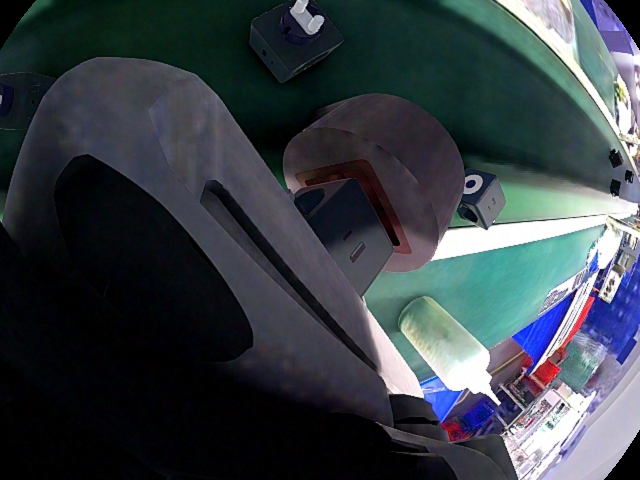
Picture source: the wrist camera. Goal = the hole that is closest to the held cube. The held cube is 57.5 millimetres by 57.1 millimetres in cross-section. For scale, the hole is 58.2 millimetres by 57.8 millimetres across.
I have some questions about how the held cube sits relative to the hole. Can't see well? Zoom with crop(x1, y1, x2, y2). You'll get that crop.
crop(290, 130, 470, 310)
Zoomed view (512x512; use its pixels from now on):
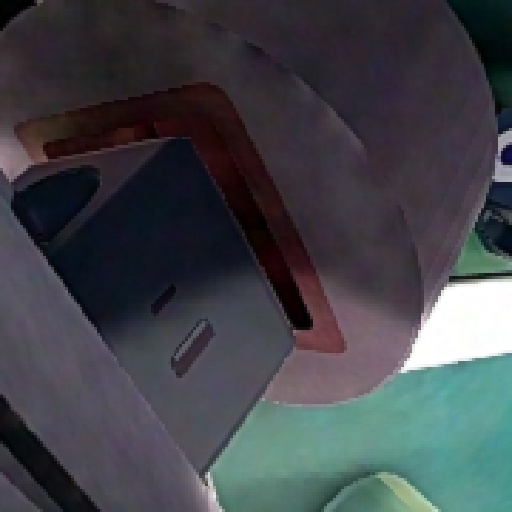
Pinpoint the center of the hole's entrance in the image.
(173, 232)
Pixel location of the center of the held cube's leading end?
(164, 243)
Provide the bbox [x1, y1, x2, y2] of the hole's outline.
[37, 114, 319, 332]
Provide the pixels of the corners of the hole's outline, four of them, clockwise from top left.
(37, 143), (210, 114), (319, 332), (147, 311)
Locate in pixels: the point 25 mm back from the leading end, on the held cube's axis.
(100, 315)
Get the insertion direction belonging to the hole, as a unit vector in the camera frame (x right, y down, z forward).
[0.61, -0.69, 0.40]
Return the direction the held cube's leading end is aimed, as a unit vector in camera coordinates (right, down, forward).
[0.61, -0.67, 0.41]
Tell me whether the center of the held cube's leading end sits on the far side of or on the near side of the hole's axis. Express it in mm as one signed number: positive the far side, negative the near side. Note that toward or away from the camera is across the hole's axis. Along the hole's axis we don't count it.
2.3
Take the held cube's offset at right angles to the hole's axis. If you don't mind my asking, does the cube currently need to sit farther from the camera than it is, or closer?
closer
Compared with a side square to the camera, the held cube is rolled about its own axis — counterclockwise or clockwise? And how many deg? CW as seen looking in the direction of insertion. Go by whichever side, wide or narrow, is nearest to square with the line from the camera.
clockwise, 30°
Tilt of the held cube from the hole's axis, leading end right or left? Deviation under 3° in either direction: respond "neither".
neither
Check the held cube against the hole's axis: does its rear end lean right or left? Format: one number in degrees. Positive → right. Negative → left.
-1
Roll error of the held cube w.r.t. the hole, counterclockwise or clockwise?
counterclockwise
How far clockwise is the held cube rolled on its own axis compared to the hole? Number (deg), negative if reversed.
-2
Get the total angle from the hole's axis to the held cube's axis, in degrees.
1°
